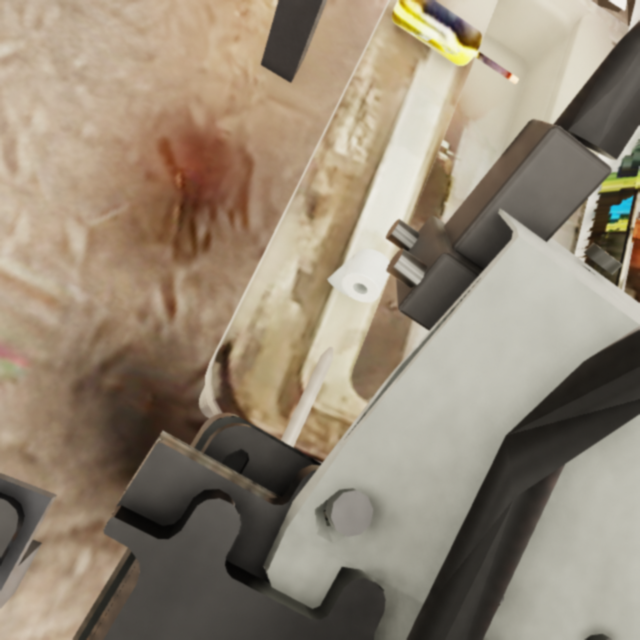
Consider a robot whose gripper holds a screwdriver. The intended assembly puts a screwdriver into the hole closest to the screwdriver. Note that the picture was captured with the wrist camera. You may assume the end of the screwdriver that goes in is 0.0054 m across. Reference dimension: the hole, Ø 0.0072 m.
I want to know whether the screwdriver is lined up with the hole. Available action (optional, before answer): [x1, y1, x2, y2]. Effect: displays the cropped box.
[260, 270, 430, 440]
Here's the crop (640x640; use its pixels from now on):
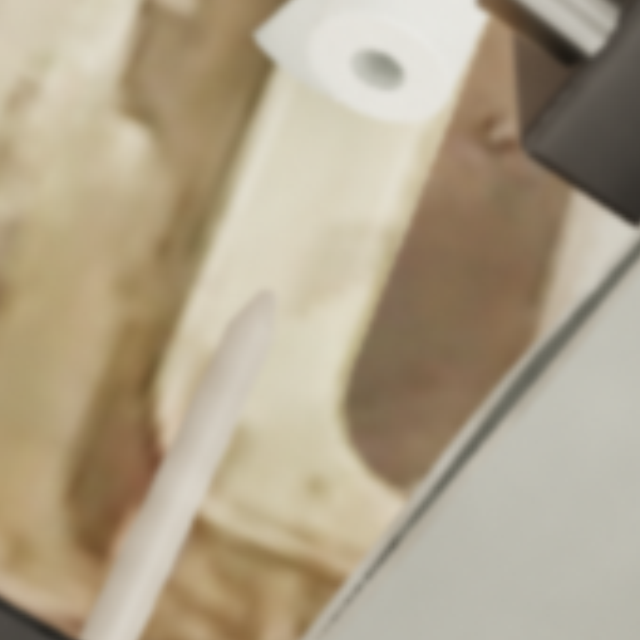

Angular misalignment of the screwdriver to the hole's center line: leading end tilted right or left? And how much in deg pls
left, 0.9°

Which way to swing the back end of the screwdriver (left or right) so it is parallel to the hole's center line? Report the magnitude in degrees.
left, 0.9°

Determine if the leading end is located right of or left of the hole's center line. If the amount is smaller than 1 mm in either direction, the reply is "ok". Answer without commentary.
ok

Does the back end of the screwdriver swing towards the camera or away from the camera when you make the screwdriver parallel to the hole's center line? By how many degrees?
towards, 1.4°

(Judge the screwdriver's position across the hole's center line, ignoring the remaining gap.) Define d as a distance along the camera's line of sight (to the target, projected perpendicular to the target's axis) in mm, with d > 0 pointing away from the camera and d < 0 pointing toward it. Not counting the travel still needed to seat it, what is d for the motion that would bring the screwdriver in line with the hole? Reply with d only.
3.5

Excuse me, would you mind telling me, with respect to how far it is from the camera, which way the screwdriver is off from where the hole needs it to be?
Too near the camera

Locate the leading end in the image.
[270, 290]

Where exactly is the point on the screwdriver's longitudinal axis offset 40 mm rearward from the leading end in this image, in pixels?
[120, 611]

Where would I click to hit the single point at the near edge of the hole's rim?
[385, 53]

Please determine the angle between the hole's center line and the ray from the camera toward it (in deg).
51.7°

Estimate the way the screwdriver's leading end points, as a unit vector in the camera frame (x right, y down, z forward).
[0.38, -0.76, 0.53]

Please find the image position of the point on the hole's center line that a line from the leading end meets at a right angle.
[262, 304]

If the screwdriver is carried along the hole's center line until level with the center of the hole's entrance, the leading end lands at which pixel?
[386, 54]

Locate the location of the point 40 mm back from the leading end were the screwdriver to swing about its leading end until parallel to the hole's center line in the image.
[115, 605]
